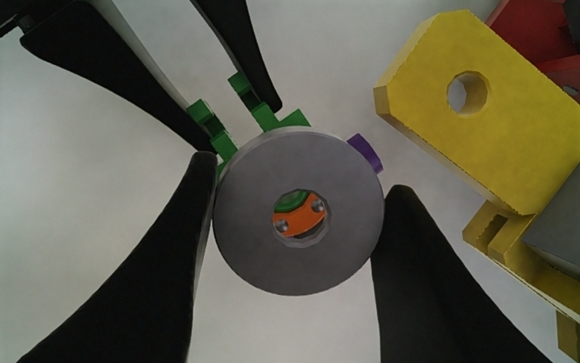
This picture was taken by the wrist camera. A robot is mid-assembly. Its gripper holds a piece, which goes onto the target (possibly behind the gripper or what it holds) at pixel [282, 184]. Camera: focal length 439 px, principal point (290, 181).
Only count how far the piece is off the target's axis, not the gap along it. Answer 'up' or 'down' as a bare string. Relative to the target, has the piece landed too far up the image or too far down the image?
down

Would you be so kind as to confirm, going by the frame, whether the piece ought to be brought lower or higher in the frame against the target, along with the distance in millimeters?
Higher, 1.7 mm

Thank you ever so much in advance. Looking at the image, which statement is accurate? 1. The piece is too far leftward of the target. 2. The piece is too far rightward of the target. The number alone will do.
2

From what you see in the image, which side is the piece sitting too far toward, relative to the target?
The right

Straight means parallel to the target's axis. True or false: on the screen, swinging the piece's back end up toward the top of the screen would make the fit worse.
False
